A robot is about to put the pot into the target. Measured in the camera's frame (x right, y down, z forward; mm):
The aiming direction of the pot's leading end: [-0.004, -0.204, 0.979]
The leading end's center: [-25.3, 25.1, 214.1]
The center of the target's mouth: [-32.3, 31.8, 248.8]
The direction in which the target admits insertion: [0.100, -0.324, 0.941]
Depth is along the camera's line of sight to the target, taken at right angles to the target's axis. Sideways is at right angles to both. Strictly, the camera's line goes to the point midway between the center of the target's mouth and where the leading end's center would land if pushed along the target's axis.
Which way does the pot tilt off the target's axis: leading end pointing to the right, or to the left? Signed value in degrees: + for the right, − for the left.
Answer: -2
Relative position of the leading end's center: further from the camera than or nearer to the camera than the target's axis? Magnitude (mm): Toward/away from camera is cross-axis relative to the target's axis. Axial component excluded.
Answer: Nearer, 20.2 mm
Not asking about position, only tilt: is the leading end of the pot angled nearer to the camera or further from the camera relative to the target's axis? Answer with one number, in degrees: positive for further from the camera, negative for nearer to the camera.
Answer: 9
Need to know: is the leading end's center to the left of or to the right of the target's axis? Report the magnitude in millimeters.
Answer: Right, 1.4 mm
